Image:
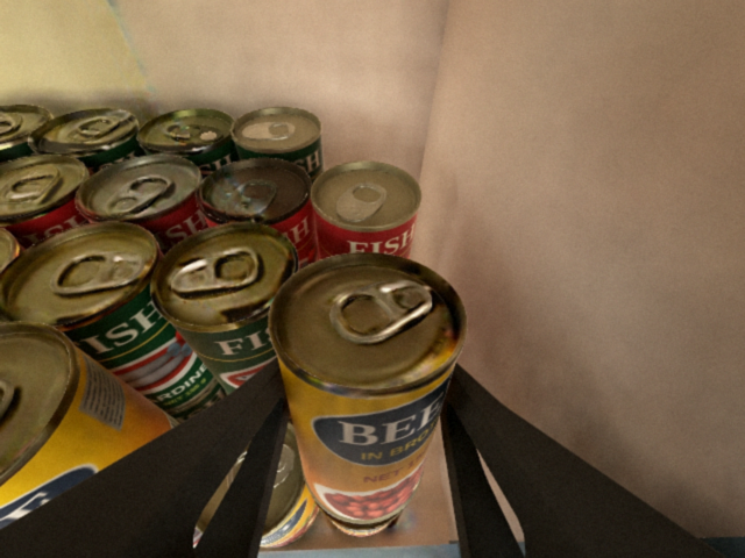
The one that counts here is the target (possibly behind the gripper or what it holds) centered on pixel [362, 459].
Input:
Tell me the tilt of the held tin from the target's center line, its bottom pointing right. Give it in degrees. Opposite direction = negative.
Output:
0

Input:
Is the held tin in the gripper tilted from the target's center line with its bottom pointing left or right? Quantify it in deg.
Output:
0°

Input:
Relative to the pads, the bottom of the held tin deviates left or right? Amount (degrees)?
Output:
0°

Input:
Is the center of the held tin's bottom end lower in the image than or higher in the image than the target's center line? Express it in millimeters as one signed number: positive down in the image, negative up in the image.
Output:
-0.1

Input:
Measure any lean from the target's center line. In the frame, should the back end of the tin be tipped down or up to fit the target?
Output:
down

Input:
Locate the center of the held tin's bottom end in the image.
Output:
[363, 451]

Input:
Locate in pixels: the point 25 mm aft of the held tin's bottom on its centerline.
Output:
[364, 421]

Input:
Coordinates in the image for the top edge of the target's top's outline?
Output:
[363, 401]

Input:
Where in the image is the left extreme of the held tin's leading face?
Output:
[302, 451]

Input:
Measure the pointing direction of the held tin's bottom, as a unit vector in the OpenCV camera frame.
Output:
[-0.03, 0.78, 0.62]

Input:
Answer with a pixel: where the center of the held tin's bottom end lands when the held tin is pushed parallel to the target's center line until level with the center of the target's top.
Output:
[363, 459]
